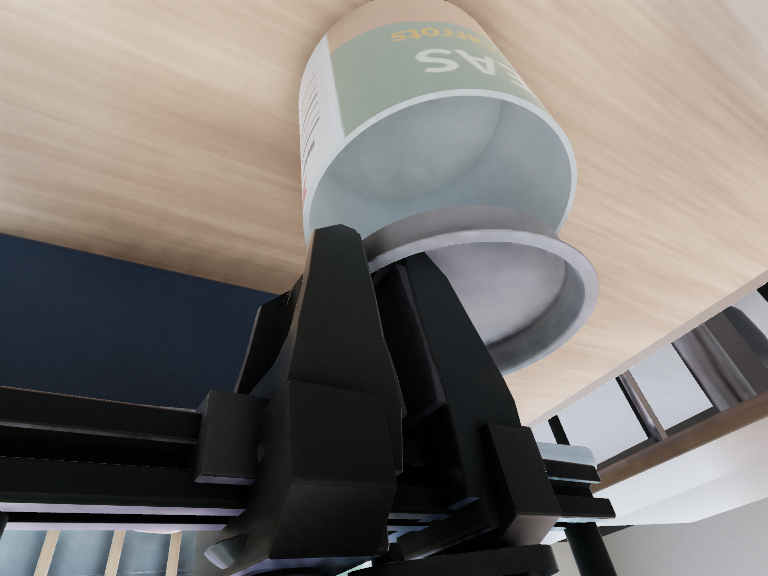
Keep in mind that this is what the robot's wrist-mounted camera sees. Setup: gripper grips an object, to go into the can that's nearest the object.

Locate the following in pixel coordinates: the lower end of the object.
(445, 294)

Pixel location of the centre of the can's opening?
(441, 224)

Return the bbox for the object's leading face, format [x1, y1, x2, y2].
[326, 204, 566, 353]

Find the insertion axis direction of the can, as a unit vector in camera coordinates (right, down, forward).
[-0.14, -0.75, 0.65]

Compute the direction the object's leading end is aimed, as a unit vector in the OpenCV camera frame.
[-0.10, -0.79, 0.60]

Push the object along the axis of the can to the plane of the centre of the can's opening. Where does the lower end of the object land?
(438, 273)

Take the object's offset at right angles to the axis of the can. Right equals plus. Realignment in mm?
4.3 mm

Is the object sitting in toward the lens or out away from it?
out

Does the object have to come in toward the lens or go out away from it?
in

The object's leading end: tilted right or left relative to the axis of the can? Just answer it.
Right

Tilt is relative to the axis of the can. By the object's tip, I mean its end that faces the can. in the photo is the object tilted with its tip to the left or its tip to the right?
right

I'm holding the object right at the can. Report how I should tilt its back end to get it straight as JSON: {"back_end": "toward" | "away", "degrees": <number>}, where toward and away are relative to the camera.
{"back_end": "toward", "degrees": 3}

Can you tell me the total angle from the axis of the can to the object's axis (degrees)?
5

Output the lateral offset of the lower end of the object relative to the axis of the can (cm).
1.69
